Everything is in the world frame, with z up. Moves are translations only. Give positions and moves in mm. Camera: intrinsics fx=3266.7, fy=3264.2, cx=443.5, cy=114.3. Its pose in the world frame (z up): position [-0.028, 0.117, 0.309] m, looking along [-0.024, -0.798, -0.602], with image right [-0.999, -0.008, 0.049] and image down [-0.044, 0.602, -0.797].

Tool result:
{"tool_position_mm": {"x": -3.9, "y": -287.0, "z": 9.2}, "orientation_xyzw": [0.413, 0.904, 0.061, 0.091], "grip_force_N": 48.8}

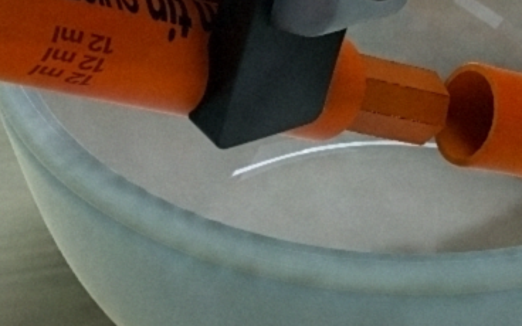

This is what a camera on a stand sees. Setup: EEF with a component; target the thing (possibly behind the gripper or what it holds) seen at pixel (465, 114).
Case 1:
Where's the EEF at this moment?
{"x": -3.9, "y": -287.0, "z": 9.2}
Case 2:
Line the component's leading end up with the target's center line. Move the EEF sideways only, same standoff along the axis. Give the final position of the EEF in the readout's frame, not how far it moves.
{"x": -7.5, "y": -282.9, "z": 11.9}
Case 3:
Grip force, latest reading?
48.8 N
